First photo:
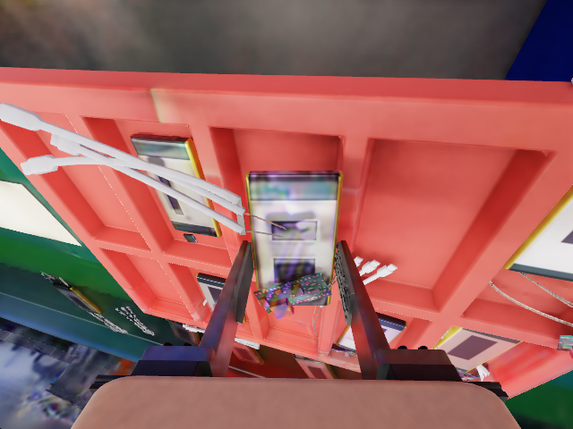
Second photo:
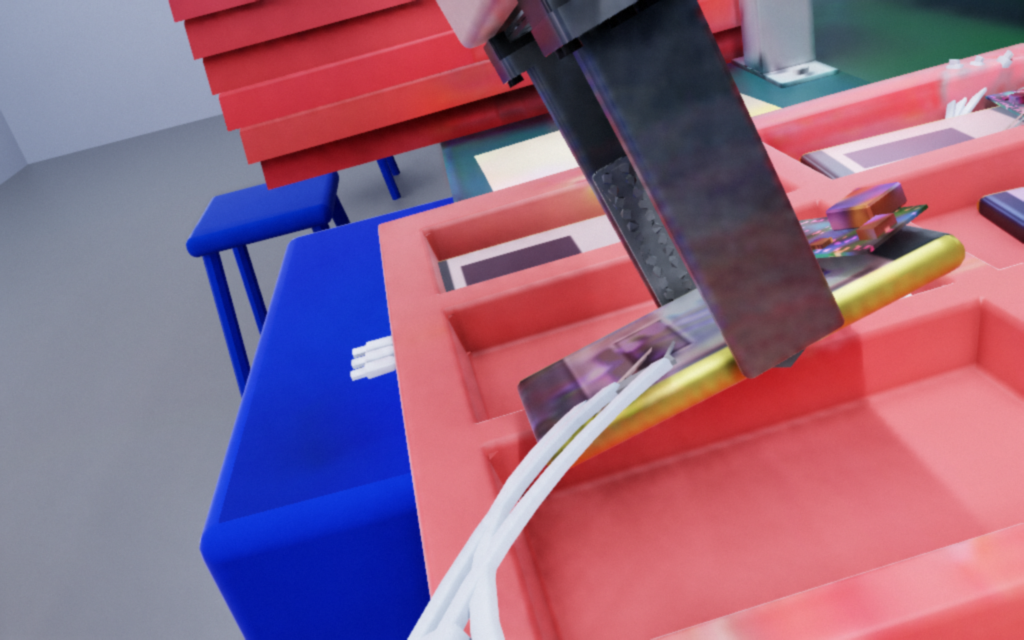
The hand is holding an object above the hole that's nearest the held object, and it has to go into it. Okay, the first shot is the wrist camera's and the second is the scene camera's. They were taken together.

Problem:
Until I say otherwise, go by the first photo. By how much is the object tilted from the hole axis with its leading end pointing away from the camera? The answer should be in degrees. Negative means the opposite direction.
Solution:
+15
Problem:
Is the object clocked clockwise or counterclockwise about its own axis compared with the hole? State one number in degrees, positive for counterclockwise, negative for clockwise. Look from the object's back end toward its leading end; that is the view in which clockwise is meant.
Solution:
0
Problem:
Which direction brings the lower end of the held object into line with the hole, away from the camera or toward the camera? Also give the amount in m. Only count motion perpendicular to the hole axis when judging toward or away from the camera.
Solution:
away, 0.0176 m
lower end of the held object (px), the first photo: (294, 242)
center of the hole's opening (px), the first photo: (280, 225)
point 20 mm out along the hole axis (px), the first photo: (273, 243)
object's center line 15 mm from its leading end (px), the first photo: (294, 256)
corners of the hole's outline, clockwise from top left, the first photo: (208, 125), (345, 136), (327, 290), (246, 272)
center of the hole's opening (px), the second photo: (807, 449)
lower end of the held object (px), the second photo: (722, 346)
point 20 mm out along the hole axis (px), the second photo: (802, 388)
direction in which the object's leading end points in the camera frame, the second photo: [0.45, 0.86, 0.23]
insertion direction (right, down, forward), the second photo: [0.22, 0.86, 0.46]
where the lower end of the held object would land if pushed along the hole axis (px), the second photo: (732, 426)
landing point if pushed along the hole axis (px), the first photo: (302, 217)
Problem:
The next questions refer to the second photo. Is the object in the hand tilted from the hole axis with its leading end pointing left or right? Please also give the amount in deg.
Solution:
right, 16°
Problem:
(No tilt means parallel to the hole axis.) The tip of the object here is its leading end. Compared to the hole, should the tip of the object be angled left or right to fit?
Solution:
Left.
